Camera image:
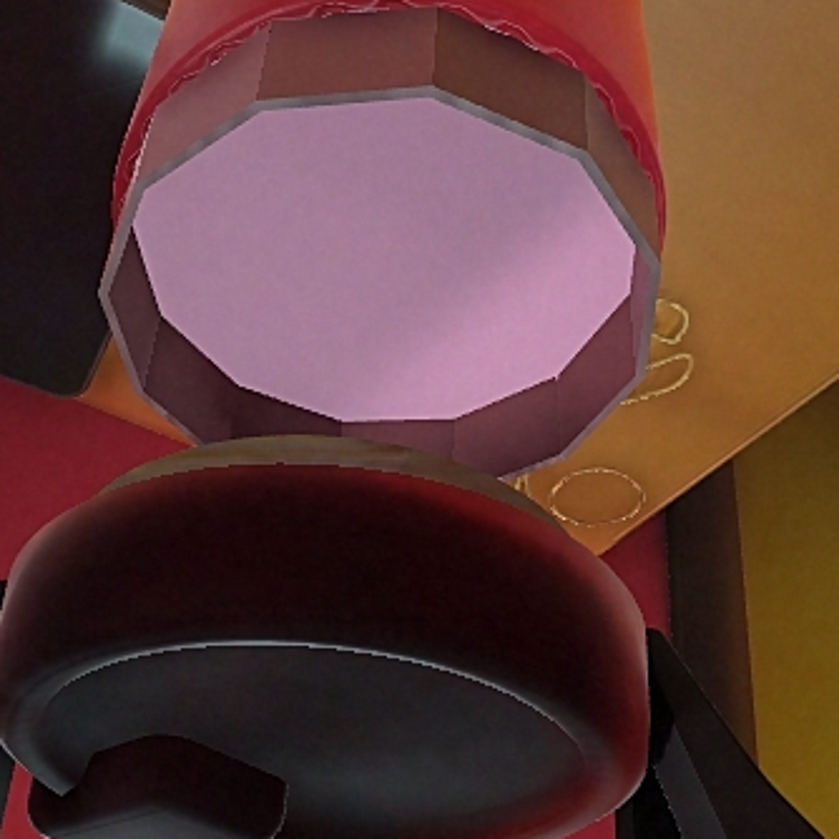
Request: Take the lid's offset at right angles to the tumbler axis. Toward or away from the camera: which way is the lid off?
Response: Away from the camera
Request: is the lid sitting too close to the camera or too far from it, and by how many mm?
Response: too far from the camera, 18.0 mm
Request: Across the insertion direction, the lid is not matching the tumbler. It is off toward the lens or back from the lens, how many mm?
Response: Back from the lens, 18.0 mm.
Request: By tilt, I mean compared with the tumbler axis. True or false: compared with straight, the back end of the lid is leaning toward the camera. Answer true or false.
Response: false
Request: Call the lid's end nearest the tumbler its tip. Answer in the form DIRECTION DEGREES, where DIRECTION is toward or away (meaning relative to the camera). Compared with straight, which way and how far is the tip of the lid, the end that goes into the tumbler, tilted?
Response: toward 4
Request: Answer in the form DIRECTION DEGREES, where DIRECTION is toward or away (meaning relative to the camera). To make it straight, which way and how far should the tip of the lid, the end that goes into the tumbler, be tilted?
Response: away 4
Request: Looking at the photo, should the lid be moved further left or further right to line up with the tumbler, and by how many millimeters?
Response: Further right, 3.7 mm
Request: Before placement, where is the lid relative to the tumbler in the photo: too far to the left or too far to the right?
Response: It's too far to the left.
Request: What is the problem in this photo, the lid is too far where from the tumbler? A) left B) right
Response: A
